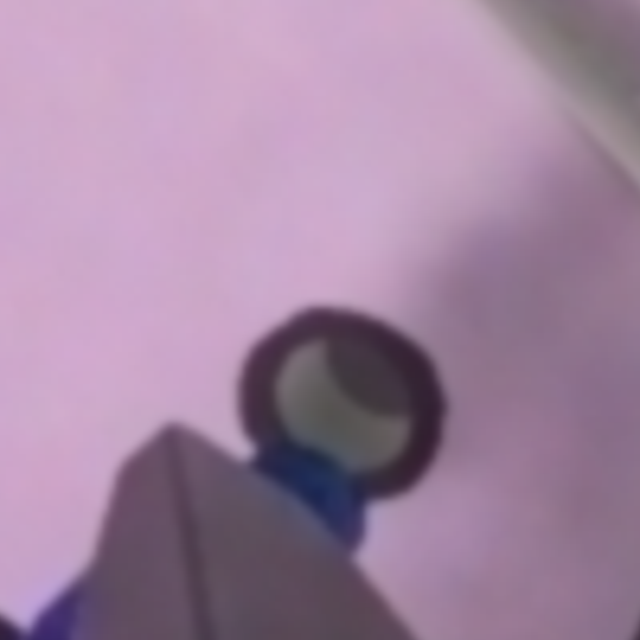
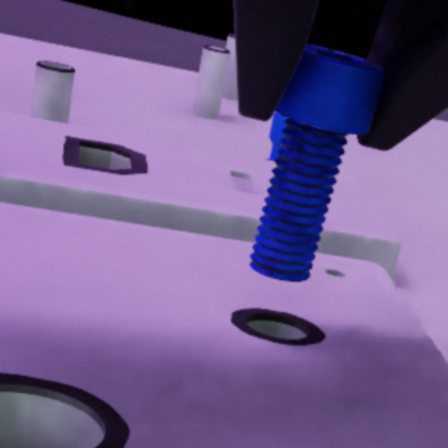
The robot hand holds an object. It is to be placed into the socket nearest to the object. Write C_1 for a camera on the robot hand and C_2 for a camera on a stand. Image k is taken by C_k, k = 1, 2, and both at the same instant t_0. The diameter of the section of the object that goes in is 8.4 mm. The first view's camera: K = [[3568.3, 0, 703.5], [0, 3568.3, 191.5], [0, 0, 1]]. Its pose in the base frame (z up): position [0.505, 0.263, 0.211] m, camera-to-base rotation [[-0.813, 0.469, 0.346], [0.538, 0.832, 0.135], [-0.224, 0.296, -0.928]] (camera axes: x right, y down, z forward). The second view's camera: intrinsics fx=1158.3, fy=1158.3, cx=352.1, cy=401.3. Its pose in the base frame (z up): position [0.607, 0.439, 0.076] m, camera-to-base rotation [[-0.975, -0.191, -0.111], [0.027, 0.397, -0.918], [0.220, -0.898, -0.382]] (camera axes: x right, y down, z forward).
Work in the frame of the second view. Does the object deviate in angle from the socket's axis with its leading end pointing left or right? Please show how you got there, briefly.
Leading end at (279, 270)
20 mm back along its center line: (314, 120)
If it were straight, that would be at (310, 119)
The difference has a component of 4.6 px right
At about 8.06 px/mm, that's 4.6 / 8.06 = 0.6 mm
Its back end leans asin(0.6 / 20) = 2° that way, so its leading end points left
Answer: left

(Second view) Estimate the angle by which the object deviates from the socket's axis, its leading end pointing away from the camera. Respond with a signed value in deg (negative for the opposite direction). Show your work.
Leading end at (279, 270)
20 mm back along its center line: (314, 120)
If it were straight, that would be at (310, 119)
The difference has a component of 0.3 px away from the camera
At about 1.37 px/mm, that's 0.3 / 1.37 = 0.2 mm
Its back end leans asin(0.2 / 20) = 1° that way, so its leading end points toward the camera
Answer: -1

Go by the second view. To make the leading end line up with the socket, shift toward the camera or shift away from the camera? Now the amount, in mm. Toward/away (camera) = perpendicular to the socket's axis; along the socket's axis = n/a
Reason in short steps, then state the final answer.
The second view: leading end at (279, 270), socket at (277, 326)
The first view: leading end at (299, 508), socket at (341, 408)
Let g be the gap along the axis, d the offset away from the second view's camera, and s the offset to the right in the second view
s ≈ -1.3 mm
In the second view it looks 7.2 mm out along the axis: 0.94 g + 0.34 d = 7.2
In the first view it looks 2.0 mm across the axis (right is positive): -0.95 d + 0.31 s = 2.0
Solving: g = 8.6 mm, d = -2.5 mm
Answer: away, 2.5 mm

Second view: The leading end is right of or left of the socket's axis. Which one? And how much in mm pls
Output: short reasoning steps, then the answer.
Leading end at (279, 270), socket at (277, 326)
Gap along the axis ≈ 8.5 mm
Pushed straight in, it lands at (266, 330)
Its miss has a component of 9.9 px left
Scale that way ≈ 7.44 px/mm
Offset = 9.9 / 7.44 = 1.3 mm
Answer: left, 1.3 mm
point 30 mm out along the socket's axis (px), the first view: (156, 612)
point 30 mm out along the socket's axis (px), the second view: (324, 106)
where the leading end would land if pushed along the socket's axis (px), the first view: (346, 454)
